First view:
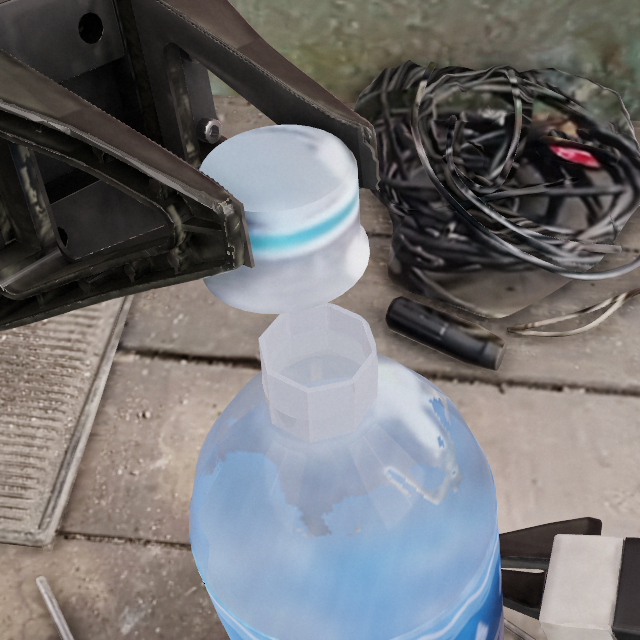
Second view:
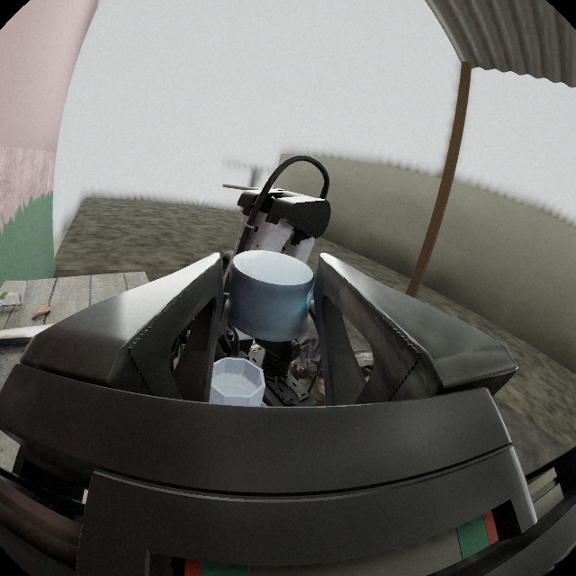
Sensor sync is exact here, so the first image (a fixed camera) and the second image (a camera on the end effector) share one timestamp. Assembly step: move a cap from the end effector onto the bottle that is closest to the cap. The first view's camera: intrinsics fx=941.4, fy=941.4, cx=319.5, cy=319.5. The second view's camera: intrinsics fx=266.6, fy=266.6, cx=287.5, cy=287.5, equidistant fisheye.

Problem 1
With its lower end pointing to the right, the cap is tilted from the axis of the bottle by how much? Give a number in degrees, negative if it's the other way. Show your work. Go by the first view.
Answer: Lower end at (285, 257)
20 mm back along its center line: (274, 176)
If it were straight, that would be at (280, 181)
The difference has a component of 5.4 px to the left
At about 5.34 px/mm, that's 5.4 / 5.34 = 1.0 mm
Its top leans asin(1.0 / 20) = 3° that way, so its lower end points to the right
Final answer: 3

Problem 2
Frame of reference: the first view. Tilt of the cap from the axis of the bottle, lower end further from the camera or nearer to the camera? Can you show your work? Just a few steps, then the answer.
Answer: Lower end at (285, 257)
20 mm back along its center line: (274, 176)
If it were straight, that would be at (280, 181)
The difference has a component of 5.7 px further from the camera
At about 3.49 px/mm, that's 5.7 / 3.49 = 1.6 mm
Its top leans asin(1.6 / 20) = 5° that way, so its lower end points nearer to the camera
Final answer: nearer

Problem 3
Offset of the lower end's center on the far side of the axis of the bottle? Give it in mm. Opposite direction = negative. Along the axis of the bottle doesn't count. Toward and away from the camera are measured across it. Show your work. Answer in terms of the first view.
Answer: The first view: lower end at (285, 257), bottle at (317, 345)
The second view: lower end at (267, 314), bottle at (236, 375)
Let g be the gap along the axis, d the offset away from the first view's camera, and s the offset to the right in the first view
s ≈ -6.0 mm
In the first view it looks 18.0 mm out along the axis: 0.64 g + 0.77 d + 0.02 s = 18.0
In the second view it looks 25.7 mm out along the axis: 0.74 g - 0.46 d + 0.49 s = 25.7
Solving: g = 35.2 mm, d = -5.7 mm
Final answer: -5.7
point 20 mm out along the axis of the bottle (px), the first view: (315, 287)
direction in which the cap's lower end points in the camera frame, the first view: [0.07, 0.71, 0.70]
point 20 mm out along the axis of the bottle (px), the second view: (241, 341)
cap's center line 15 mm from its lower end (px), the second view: (274, 280)
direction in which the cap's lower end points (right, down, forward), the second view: [-0.19, 0.87, 0.46]
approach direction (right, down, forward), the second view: [-0.21, 0.90, 0.37]
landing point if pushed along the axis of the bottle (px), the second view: (254, 379)
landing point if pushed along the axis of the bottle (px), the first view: (292, 365)
